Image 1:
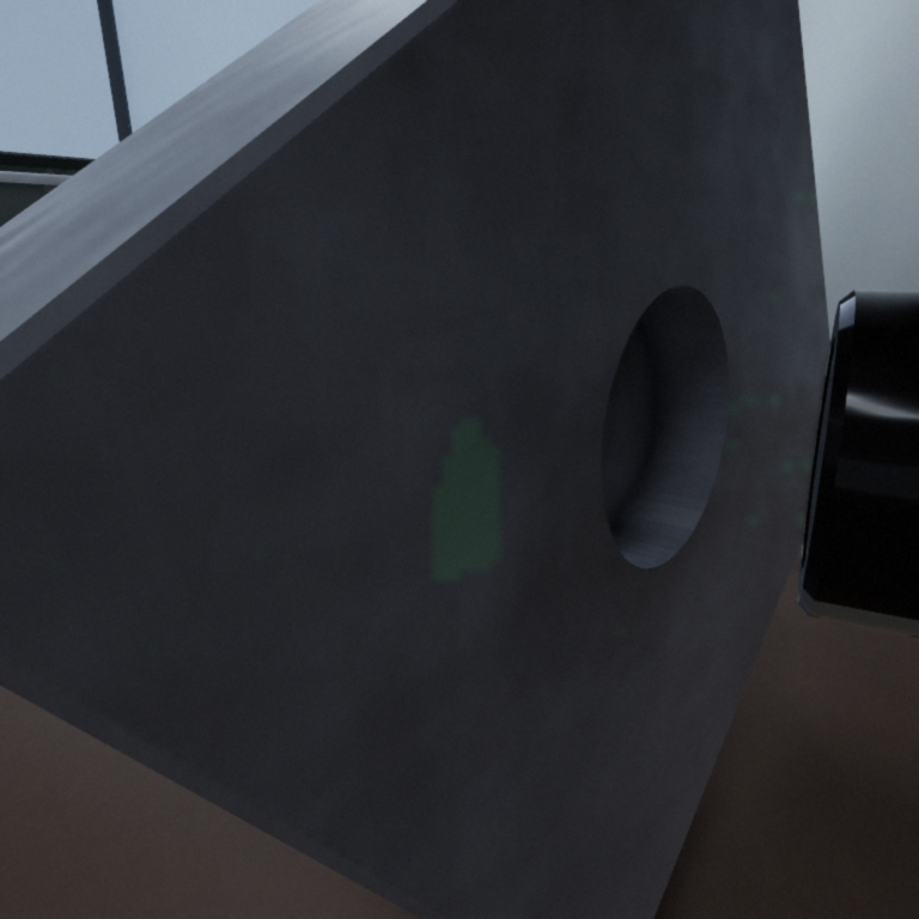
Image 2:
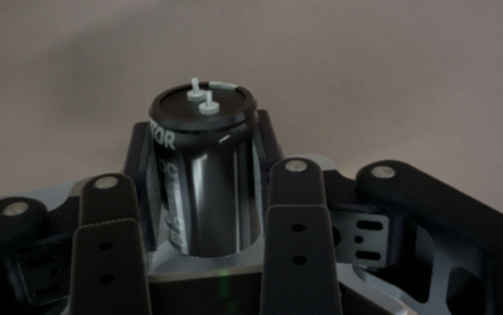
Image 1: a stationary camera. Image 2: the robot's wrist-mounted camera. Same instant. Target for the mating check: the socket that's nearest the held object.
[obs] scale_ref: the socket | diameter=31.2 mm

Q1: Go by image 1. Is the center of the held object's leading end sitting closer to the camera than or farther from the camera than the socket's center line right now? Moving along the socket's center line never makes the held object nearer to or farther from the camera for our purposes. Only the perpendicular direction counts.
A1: closer

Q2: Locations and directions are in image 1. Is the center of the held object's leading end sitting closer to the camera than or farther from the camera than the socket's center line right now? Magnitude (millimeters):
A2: 1.7 mm closer

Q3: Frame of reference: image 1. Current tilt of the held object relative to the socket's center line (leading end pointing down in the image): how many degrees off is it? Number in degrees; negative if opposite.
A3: 2

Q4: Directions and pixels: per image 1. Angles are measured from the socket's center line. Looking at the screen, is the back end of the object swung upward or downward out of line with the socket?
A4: upward

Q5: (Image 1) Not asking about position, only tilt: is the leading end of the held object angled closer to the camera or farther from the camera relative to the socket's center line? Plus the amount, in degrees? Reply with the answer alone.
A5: 15 degrees closer
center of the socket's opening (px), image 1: (674, 430)
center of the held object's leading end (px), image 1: (817, 454)
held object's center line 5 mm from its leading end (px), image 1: (878, 460)
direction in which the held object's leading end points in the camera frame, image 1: [-0.89, -0.12, 0.44]
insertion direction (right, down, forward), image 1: [-0.74, -0.15, 0.65]
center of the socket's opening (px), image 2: (200, 265)
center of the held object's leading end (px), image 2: (214, 229)
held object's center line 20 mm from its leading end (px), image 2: (209, 175)
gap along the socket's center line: 15.1 mm
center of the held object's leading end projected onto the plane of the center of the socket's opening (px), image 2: (205, 265)
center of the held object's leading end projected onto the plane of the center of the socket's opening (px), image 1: (666, 434)

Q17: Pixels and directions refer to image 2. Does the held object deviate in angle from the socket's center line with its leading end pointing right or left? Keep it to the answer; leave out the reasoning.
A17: right

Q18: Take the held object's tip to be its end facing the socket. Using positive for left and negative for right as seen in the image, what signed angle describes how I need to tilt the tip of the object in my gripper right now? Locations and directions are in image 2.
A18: 15°
